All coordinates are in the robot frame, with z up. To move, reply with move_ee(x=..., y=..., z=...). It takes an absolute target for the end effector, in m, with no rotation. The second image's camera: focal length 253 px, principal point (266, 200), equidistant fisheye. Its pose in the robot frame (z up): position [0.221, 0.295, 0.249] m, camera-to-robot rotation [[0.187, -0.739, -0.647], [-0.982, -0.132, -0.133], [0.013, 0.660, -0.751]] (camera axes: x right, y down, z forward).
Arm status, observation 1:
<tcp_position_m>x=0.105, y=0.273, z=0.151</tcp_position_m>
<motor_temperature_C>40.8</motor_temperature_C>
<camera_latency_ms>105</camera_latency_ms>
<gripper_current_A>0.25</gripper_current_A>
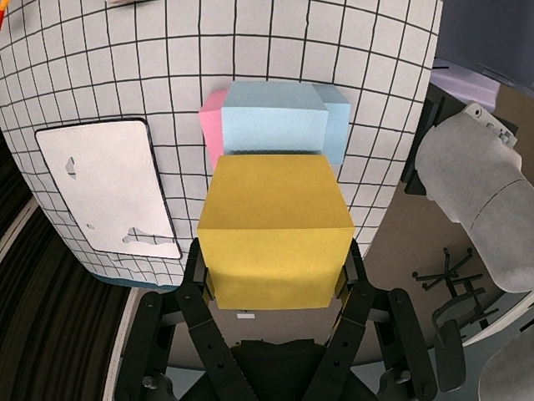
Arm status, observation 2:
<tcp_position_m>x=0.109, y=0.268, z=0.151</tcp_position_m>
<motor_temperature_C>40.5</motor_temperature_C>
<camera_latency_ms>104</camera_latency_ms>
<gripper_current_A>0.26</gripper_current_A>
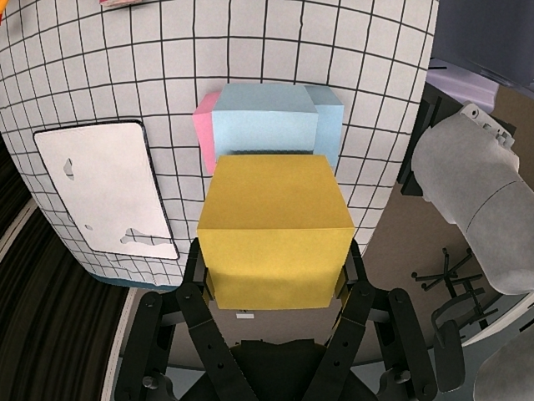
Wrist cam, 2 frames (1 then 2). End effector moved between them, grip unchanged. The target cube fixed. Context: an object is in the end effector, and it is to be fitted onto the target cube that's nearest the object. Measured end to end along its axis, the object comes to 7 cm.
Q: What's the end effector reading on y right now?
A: 0.268
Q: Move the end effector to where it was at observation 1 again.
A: move_ee(x=0.105, y=0.273, z=0.151)
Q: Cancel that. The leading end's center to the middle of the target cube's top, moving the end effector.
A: move_ee(x=0.133, y=0.278, z=0.137)
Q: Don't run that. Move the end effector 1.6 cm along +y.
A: move_ee(x=0.109, y=0.284, z=0.151)
